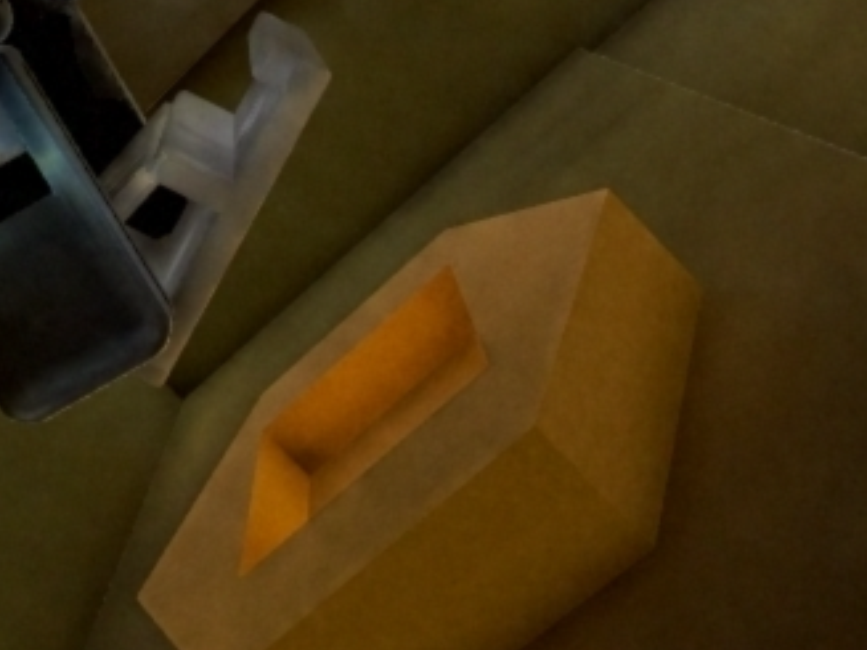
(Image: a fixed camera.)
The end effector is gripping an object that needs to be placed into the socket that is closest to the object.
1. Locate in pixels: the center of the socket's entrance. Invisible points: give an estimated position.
(356, 403)
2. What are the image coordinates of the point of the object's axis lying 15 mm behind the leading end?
(141, 138)
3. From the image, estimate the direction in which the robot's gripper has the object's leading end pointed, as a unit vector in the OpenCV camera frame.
[0.88, 0.45, 0.12]
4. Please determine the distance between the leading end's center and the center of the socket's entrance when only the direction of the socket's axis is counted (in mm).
35.1 mm
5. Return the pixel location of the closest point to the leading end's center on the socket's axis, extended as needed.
(187, 234)
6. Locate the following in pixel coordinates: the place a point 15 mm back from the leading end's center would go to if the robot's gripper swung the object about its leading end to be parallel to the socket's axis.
(163, 109)
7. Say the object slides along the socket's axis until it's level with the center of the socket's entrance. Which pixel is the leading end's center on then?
(425, 373)
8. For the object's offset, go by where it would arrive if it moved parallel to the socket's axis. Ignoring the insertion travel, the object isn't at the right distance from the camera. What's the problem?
It's too close to the camera.
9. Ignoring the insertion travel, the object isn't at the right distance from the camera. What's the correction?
Move it farther from the camera.
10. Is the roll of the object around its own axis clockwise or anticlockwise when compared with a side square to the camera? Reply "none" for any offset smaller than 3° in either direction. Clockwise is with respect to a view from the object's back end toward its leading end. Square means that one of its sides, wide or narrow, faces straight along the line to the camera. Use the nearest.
clockwise
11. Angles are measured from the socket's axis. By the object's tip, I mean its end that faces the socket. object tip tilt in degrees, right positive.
18
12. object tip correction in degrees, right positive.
-18
